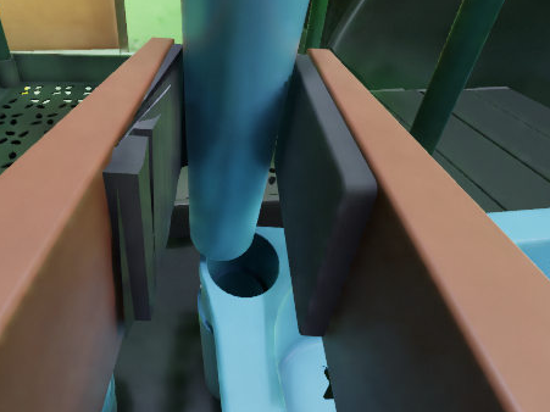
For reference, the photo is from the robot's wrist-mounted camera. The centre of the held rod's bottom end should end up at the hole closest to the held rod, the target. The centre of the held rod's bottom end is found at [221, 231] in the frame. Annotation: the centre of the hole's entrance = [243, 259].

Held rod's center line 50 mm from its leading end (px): [236, 82]
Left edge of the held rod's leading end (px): [190, 227]
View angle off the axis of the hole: 34°
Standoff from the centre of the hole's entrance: 3 mm
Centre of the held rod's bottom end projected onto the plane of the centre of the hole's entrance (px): [221, 239]
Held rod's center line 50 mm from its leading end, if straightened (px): [235, 66]
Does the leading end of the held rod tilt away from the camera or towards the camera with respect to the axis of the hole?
Away
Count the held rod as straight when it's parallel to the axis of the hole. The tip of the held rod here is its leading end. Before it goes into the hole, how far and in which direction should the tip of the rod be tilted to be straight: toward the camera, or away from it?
7° toward the camera
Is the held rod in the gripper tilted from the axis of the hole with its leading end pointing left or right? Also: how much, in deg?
Left, 1°
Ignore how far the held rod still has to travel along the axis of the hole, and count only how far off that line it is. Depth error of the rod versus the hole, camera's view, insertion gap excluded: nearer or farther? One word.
farther
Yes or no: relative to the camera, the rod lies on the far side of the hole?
Yes
